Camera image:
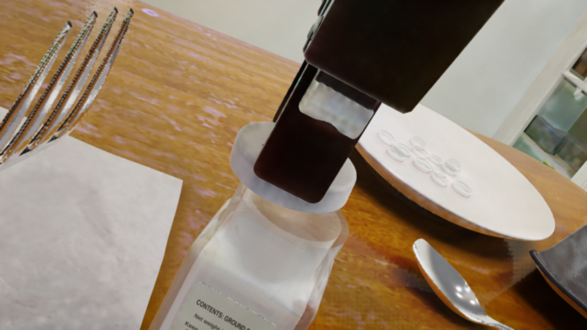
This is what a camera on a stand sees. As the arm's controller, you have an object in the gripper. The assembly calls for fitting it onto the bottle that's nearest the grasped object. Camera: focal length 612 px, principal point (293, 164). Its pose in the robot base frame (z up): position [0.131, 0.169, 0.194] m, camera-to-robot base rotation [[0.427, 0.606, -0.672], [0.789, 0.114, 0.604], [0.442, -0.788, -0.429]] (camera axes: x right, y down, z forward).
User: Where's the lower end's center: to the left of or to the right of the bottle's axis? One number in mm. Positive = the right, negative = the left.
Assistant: -6.6
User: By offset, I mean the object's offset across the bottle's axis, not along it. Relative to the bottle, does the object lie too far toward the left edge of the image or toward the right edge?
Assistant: It lies too far toward the left edge.
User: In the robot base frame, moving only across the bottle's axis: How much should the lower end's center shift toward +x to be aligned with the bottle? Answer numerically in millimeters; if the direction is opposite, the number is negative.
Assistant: 12.0
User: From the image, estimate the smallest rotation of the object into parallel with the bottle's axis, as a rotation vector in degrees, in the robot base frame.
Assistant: [-6, 4, 0]
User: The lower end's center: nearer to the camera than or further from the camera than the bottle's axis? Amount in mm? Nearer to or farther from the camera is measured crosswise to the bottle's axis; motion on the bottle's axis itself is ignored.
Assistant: further, 10.3 mm
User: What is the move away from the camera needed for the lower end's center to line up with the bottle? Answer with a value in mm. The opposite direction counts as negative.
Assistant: -10.3
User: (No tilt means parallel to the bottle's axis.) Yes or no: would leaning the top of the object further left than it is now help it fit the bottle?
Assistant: no
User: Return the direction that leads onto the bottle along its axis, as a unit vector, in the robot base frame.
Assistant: [0.00, 0.00, -1.00]
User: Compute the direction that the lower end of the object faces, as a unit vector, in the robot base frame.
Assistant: [0.06, 0.10, -0.99]
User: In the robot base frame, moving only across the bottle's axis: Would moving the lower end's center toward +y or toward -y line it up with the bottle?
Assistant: -y
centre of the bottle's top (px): (295, 206)
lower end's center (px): (289, 175)
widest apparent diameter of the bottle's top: 121 px
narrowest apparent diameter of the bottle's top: 58 px
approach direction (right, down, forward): [-0.44, 0.79, 0.43]
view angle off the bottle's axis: 61 deg
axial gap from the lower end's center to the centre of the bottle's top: 2.9 mm
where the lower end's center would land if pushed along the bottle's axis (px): (285, 182)
